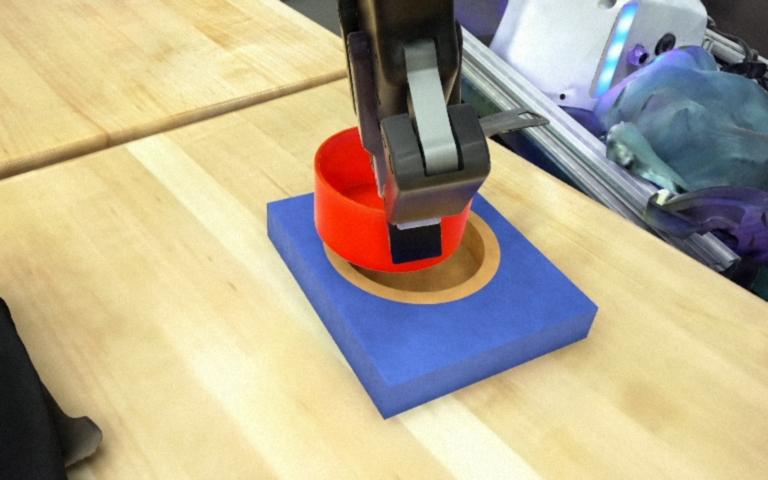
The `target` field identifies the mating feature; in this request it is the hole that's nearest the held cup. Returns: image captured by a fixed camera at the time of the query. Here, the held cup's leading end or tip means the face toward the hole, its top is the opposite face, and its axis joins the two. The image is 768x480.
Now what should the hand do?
Shift the held cup 12.3 mm right and 4.0 mm to the far side. Then push it straight in.
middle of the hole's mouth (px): (411, 241)
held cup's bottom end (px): (388, 226)
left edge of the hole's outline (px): (339, 231)
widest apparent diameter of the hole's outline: 148 px
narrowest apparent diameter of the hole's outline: 92 px
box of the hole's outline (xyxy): [338, 198, 484, 292]
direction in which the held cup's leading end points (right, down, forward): [-0.10, 0.77, 0.63]
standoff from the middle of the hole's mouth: 10.4 mm
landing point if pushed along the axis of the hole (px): (386, 242)
